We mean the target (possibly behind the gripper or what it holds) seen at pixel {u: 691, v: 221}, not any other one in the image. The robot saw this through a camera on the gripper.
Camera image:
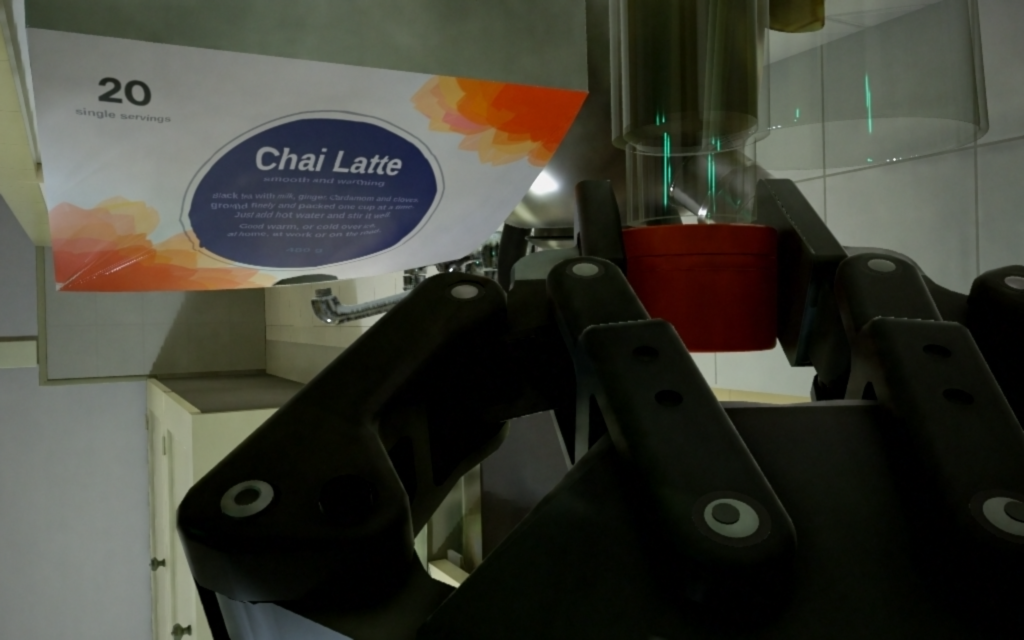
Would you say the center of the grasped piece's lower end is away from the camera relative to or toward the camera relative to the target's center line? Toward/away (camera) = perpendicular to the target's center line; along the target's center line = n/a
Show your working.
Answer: Leading end at (690, 232), target at (691, 221)
Gap along the axis ≈ 3.1 mm
Pushed straight on, it lands at (690, 216)
Its miss has a component of 5.7 px toward the camera
Scale that way ≈ 0.54 px/mm
Offset = 5.7 / 0.54 = 10.6 mm
So: toward
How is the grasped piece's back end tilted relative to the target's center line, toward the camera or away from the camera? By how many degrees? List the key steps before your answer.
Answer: If it were straight, the grasped piece would be seen about 85° from end-on
It's seen about 85° from end-on
Its back end leans 85 - 85 = 0°
So: 0°
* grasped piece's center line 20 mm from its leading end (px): (691, 336)
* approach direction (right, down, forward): [-0.02, -1.00, -0.01]
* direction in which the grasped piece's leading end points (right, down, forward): [-0.01, -1.00, -0.01]
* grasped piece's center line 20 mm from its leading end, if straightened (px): (692, 336)
